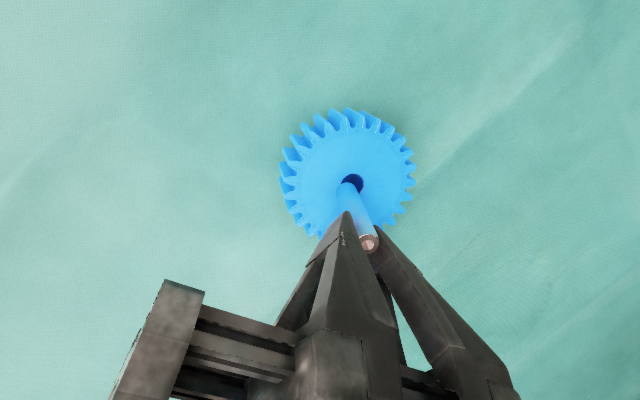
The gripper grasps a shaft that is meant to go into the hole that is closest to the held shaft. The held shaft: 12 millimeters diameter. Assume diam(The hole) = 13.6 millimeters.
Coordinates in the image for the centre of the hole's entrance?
[352, 185]

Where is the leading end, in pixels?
[345, 191]

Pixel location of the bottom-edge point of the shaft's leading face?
[345, 200]

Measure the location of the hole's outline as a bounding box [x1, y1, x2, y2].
[341, 174, 363, 196]

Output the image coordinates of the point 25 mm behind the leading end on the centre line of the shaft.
[355, 215]

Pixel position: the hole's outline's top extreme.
[352, 174]

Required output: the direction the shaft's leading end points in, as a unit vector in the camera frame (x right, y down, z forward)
[-0.13, -0.50, 0.86]

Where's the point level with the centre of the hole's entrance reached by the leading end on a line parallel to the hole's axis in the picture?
[342, 187]

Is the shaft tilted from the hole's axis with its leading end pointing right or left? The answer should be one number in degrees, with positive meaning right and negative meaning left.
4

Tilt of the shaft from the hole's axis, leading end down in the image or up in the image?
Up

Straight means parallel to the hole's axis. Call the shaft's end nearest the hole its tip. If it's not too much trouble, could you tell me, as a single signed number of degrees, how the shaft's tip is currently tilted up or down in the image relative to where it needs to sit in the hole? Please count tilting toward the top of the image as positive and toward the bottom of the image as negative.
+7°
